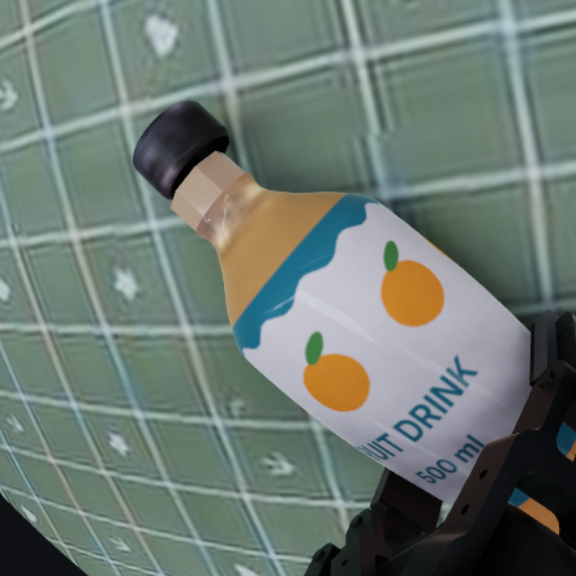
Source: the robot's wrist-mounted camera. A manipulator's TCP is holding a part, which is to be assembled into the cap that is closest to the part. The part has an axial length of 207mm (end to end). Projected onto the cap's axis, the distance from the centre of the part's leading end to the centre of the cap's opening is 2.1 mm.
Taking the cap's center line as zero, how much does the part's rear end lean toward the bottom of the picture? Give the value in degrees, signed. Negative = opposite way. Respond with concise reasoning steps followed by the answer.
Leading end at (197, 180)
50 mm back along its center line: (317, 284)
If it were straight, that would be at (315, 286)
The difference has a component of 2.4 px toward the top of the picture
At about 3.25 px/mm, that's 2.4 / 3.25 = 0.7 mm
Its rear end leans asin(0.7 / 50) = 1° that way, so its leading end points toward the bottom of the picture
Answer: -1

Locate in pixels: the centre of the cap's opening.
(200, 167)

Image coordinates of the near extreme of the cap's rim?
(191, 157)

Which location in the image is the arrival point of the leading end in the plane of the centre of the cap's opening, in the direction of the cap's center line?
(192, 175)
